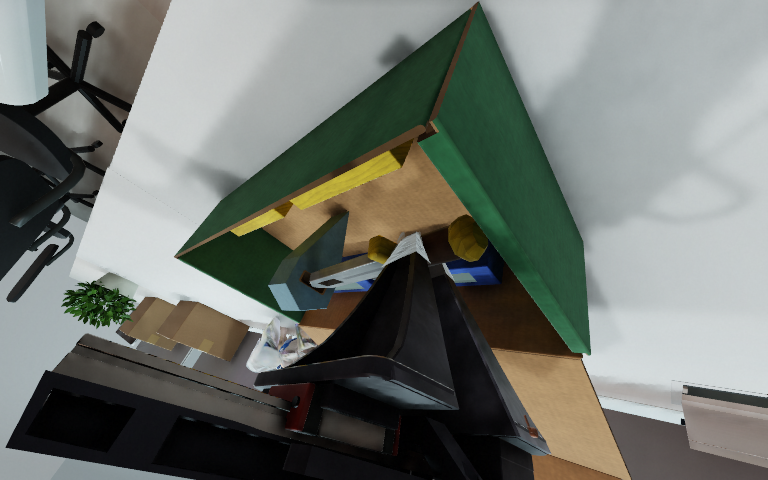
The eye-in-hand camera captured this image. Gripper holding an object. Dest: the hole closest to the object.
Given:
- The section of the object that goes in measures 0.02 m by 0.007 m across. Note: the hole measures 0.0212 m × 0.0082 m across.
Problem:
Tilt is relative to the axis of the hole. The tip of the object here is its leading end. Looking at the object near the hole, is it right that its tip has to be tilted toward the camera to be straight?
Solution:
Yes
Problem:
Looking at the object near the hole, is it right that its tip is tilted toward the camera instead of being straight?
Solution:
No
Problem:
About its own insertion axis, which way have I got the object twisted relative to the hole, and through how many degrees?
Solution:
Counterclockwise, through 14.2 degrees.
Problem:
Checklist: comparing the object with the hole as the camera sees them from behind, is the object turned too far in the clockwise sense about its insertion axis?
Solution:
No
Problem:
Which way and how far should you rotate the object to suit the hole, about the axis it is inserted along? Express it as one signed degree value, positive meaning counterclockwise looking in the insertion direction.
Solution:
-14.2°
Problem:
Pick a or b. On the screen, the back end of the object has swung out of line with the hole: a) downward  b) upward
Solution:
b
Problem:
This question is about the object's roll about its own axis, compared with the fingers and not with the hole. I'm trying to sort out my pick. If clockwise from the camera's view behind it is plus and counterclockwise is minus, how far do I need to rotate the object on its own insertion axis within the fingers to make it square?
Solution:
14.3°
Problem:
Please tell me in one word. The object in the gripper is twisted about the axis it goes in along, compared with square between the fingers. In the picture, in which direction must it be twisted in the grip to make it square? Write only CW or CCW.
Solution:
CW
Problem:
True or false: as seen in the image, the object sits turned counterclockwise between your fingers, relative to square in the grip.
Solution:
True
